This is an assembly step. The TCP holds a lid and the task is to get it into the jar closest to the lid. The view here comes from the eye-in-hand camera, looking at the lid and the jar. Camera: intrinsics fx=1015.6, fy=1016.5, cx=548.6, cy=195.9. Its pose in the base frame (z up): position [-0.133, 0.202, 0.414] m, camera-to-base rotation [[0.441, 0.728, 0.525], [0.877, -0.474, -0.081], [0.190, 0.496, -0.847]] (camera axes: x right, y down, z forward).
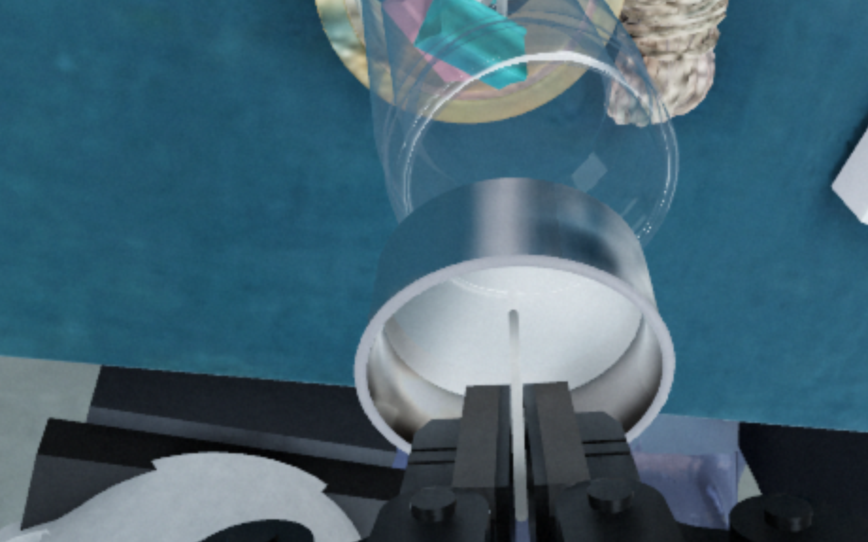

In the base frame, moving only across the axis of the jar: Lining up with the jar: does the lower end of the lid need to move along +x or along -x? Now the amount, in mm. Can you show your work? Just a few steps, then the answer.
Move right ≈ 11.1 mm, along [0.21, 0.98, 0.00]
Move to the far side ≈ 5.2 mm, along [0.98, -0.21, 0.00]
x: 11.1 × 0.21 + 5.2 × 0.98 = 7.4 mm
Final answer: +x, 7.4 mm

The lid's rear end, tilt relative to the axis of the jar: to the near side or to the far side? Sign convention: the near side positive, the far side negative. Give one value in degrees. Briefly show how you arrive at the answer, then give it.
Leading end at (512, 286)
30 mm back along its center line: (517, 420)
If it were straight, that would be at (544, 400)
The difference has a component of 12.1 px to the far side
At about 4.93 px/mm, that's 12.1 / 4.93 = 2.5 mm
Its rear end leans asin(2.5 / 30) = 5° that way, so its leading end points to the near side
Final answer: -5

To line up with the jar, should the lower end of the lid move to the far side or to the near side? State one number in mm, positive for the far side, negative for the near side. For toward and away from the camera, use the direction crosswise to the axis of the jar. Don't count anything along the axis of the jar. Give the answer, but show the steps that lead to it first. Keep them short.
Leading end at (512, 286), jar at (539, 184)
Gap along the axis ≈ 38.3 mm
Pushed straight in, it lands at (482, 181)
Its miss has a component of 21.4 px to the near side
Scale that way ≈ 4.12 px/mm
Offset = 21.4 / 4.12 = 5.2 mm
Final answer: +5.2

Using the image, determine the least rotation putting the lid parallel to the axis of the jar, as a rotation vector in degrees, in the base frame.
[-10, -3, 0]

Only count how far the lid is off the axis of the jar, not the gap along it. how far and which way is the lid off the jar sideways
11.1 mm left

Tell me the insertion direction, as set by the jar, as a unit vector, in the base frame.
[0.00, 0.00, -1.00]

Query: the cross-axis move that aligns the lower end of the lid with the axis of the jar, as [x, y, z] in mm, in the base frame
[7.4, 9.7, 0.0]

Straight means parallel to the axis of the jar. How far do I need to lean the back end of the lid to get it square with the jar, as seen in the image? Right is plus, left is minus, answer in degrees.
9°

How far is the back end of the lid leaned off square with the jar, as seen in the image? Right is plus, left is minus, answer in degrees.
-9°

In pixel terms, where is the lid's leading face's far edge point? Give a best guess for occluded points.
(545, 375)

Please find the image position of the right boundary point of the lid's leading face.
(645, 257)

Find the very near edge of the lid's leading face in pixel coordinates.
(473, 181)

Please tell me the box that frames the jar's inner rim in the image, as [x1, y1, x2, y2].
[410, 64, 664, 291]

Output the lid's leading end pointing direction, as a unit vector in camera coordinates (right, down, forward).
[-0.06, -0.60, 0.79]

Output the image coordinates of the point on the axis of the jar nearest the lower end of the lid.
(579, 289)
